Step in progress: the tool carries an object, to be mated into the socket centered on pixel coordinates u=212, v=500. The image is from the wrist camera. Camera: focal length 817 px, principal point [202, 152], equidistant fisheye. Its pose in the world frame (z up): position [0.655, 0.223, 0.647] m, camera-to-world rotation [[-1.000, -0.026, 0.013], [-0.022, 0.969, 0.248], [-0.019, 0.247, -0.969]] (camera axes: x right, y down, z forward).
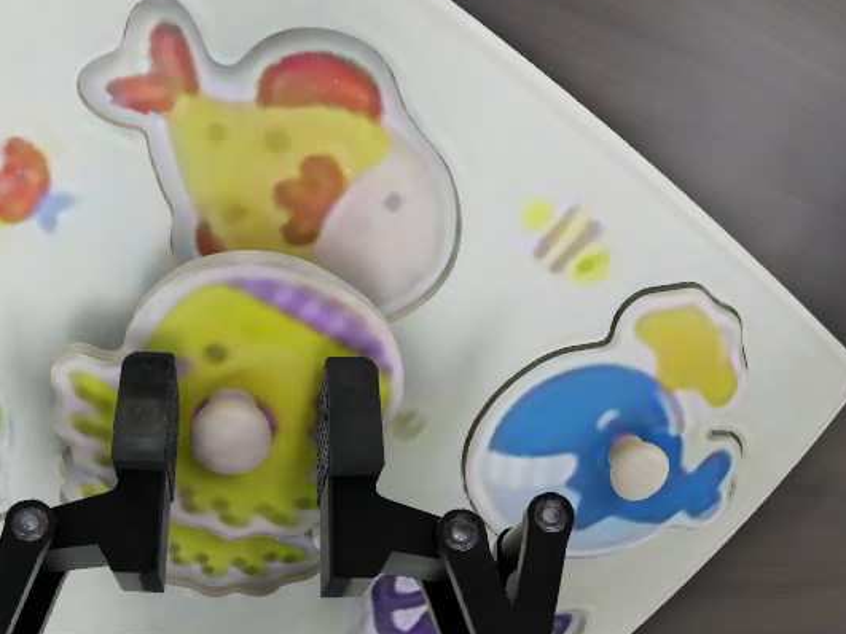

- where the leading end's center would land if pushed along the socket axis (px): [229, 374]
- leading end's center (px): [230, 411]

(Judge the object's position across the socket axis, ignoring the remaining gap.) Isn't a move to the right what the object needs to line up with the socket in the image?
No

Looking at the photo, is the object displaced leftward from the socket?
No

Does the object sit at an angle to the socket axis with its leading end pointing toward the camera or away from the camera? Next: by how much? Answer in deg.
toward, 3.3°
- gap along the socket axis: 13 mm

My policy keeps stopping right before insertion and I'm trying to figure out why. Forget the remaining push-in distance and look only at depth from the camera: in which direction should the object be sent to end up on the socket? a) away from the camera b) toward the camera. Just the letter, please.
a

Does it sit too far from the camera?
No.
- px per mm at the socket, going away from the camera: 3.8
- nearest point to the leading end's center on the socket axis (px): [211, 540]

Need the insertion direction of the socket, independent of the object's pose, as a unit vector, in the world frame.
[0.00, 0.00, -1.00]

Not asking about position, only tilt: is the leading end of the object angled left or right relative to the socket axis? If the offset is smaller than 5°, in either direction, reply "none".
none
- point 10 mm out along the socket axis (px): [211, 532]
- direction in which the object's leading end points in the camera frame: [0.05, -0.30, 0.95]

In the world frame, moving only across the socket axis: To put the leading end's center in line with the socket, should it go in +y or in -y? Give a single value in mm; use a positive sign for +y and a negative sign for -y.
30

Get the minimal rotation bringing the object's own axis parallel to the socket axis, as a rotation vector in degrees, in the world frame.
[3, -2, 0]
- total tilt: 3.8°
